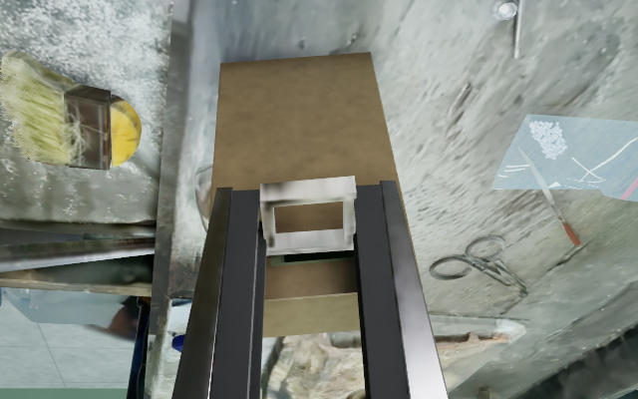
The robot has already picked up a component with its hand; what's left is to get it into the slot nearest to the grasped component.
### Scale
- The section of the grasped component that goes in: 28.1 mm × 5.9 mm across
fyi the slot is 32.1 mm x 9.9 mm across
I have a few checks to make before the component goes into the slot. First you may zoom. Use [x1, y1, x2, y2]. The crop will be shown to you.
[160, 100, 420, 360]
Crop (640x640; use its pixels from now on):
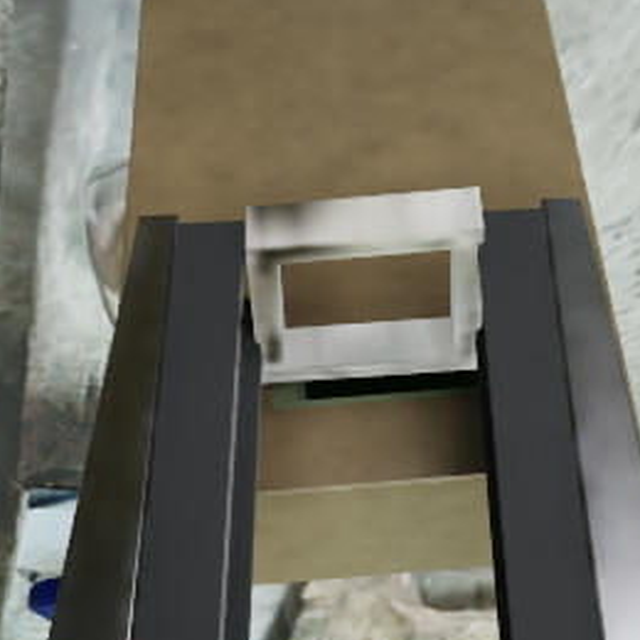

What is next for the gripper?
Shift the component 7 mm right. Then guide it straight in.

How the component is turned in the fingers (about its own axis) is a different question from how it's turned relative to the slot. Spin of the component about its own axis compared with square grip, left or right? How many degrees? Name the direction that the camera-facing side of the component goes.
Right, 1°
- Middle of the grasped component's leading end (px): (369, 356)
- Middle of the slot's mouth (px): (421, 358)
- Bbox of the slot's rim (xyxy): [296, 317, 550, 401]
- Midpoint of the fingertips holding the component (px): (364, 274)
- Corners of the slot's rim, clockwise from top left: (296, 336), (539, 317), (550, 380), (298, 401)
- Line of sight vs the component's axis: 34°
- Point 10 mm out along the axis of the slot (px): (419, 314)
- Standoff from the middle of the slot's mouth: 2 mm
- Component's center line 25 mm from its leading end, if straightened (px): (357, 235)
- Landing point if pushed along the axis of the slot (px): (369, 365)
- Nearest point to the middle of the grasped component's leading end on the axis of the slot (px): (420, 350)
